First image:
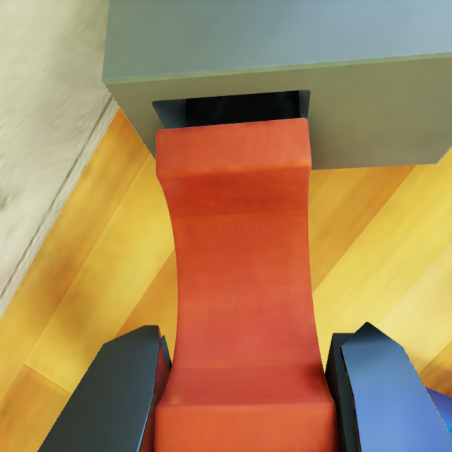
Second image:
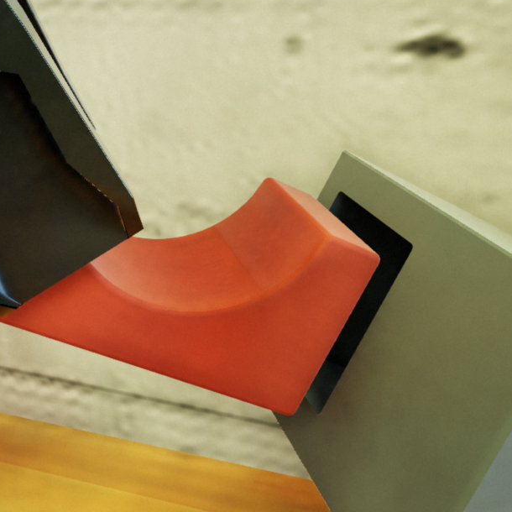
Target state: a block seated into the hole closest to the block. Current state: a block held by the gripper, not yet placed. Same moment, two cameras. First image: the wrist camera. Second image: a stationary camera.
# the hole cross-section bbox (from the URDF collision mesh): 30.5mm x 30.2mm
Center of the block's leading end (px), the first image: x=235, y=153
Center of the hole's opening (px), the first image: x=236, y=134
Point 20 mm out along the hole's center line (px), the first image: x=237, y=219
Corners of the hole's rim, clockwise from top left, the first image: x=150, y=101, x=310, y=89, x=302, y=159, x=184, y=166
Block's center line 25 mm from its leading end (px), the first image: x=240, y=262
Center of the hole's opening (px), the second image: x=330, y=294
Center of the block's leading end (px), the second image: x=304, y=299
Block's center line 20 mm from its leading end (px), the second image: x=201, y=257
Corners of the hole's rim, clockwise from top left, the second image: x=339, y=190, x=414, y=245, x=318, y=416, x=262, y=333
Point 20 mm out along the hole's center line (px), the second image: x=228, y=249
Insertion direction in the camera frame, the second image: [0.85, 0.40, 0.34]
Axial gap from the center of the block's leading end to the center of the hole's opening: 3.4 mm
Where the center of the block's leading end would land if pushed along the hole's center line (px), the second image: x=321, y=306
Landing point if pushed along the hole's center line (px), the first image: x=235, y=140
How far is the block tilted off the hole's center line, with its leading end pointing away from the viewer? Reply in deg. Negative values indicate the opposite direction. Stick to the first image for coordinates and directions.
-1
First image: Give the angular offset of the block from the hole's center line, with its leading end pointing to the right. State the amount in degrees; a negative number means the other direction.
-2
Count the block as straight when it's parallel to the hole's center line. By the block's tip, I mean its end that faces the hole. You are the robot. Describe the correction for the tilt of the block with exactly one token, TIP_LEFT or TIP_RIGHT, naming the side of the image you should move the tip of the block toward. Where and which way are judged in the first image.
TIP_RIGHT
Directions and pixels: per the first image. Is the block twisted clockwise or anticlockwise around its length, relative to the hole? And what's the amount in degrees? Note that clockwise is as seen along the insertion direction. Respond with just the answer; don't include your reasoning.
1° clockwise
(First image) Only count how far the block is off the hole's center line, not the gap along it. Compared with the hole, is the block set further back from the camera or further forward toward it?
Further back
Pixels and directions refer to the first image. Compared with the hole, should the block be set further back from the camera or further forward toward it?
Further forward
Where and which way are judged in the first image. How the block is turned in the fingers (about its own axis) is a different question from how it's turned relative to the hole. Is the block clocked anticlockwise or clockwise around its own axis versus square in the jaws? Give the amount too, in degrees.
1° anticlockwise
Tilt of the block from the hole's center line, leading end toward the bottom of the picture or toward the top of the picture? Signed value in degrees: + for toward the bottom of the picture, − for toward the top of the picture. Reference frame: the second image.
-1
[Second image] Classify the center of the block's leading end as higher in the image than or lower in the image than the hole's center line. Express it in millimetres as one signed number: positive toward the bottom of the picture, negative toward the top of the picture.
2.5
